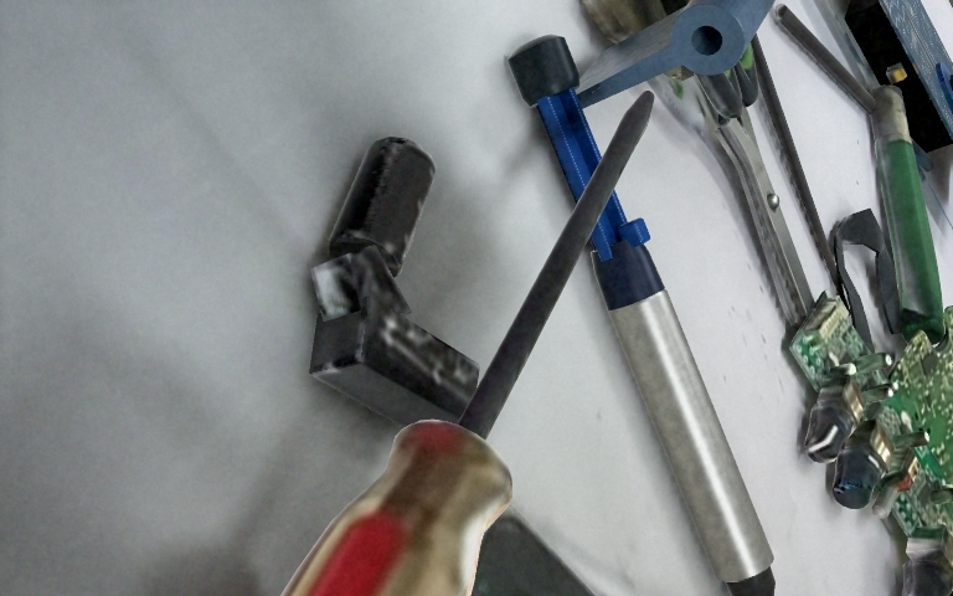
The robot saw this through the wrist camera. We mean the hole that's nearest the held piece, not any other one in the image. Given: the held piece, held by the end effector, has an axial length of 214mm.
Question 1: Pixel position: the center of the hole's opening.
[706, 40]
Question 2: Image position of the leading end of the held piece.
[648, 95]
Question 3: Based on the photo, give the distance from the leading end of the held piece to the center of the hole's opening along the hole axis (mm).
20.6 mm
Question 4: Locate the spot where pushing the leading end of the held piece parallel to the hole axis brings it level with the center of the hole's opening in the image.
[671, 63]
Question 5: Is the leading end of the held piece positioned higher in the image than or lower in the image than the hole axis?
lower
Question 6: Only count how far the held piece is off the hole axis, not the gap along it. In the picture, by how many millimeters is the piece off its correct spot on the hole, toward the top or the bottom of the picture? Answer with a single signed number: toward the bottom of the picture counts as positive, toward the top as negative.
+8.3 mm
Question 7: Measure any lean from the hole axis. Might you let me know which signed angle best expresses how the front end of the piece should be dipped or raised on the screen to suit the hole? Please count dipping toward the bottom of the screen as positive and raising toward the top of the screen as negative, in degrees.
+4°
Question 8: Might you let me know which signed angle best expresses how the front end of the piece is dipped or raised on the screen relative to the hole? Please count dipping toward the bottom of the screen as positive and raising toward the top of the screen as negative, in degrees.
-4°
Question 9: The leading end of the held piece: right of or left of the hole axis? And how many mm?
left, 8.6 mm
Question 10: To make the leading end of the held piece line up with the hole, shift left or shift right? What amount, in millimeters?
right, 8.6 mm
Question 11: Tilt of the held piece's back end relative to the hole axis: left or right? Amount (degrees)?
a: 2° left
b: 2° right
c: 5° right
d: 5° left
b
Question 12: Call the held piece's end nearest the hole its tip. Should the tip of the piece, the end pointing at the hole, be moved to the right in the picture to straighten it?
Yes
